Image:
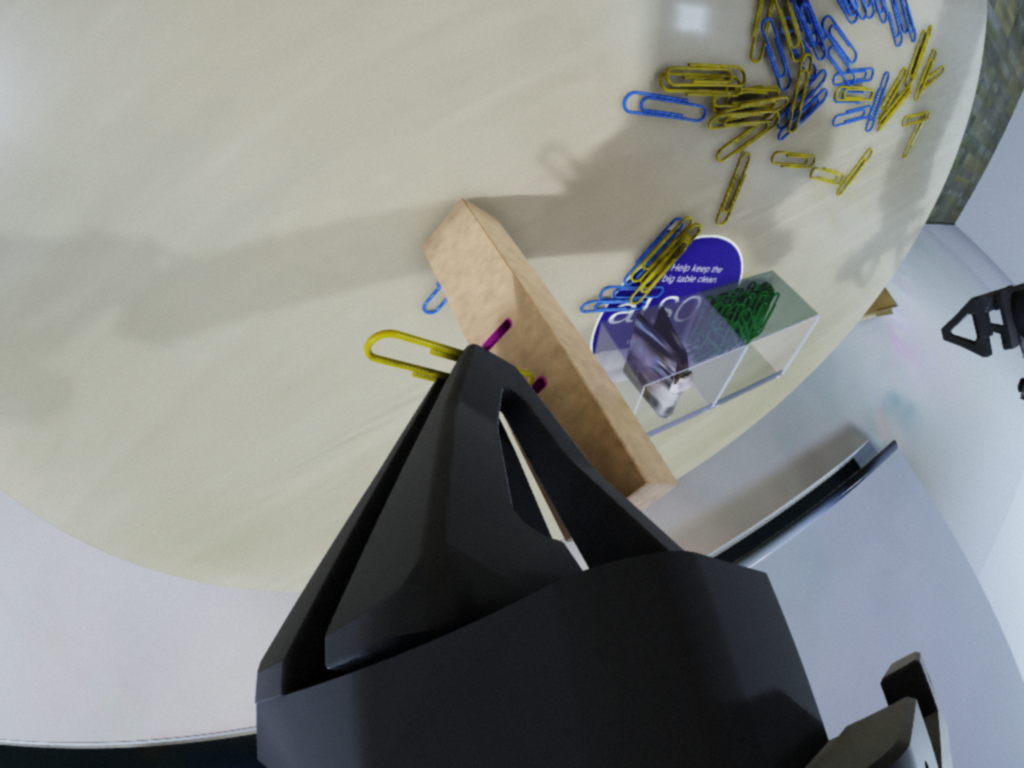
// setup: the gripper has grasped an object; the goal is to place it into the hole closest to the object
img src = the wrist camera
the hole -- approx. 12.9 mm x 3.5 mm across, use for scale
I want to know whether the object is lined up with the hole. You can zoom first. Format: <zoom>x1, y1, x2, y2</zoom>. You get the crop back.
<zoom>380, 290, 580, 490</zoom>
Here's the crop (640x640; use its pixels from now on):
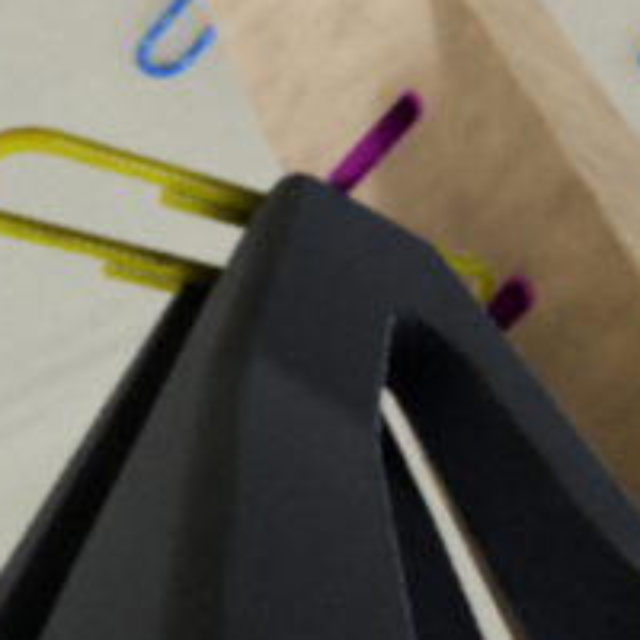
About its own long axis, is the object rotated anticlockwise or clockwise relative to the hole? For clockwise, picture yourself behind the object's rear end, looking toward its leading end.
Clockwise
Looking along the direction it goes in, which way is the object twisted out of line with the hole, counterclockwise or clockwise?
It's twisted 4° clockwise out of line.
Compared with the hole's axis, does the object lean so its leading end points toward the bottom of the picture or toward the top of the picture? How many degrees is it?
Up, 1°
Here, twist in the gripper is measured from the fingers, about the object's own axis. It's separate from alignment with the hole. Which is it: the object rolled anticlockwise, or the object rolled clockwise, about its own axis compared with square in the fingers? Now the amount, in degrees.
Clockwise, 1°
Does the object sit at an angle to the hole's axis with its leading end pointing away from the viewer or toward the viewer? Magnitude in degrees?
0°
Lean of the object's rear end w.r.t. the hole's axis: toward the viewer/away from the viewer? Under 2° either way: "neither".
neither
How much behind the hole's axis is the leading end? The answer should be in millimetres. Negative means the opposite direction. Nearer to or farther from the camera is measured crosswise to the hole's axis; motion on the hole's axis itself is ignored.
-3
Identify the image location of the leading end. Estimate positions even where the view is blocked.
[475, 312]
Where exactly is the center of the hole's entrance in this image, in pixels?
[475, 335]
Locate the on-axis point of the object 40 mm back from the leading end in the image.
[85, 209]
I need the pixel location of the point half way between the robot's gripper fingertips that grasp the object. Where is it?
[309, 264]
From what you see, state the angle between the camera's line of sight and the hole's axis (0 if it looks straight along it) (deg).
41°
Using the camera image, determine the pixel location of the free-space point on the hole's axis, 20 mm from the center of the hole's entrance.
[315, 291]
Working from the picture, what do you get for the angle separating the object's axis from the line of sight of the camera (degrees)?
41°
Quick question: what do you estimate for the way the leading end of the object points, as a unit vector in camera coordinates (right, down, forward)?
[0.67, 0.18, 0.72]
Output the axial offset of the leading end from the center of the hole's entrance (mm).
5 mm
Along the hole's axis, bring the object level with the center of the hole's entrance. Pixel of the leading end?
[510, 323]
